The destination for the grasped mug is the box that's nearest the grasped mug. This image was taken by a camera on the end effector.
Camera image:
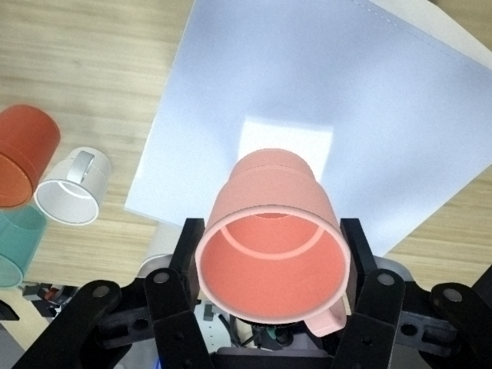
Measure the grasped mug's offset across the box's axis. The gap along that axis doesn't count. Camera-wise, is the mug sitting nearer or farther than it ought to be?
farther

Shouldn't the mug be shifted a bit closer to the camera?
Yes

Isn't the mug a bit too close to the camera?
No

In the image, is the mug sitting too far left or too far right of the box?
Left

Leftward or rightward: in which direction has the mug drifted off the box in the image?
Leftward

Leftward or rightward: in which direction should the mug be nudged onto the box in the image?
Rightward

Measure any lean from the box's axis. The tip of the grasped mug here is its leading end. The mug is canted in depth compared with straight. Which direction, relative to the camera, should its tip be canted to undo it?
Toward the camera

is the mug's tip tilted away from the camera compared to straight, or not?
yes

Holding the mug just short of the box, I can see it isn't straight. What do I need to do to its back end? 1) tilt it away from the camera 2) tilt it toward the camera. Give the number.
1
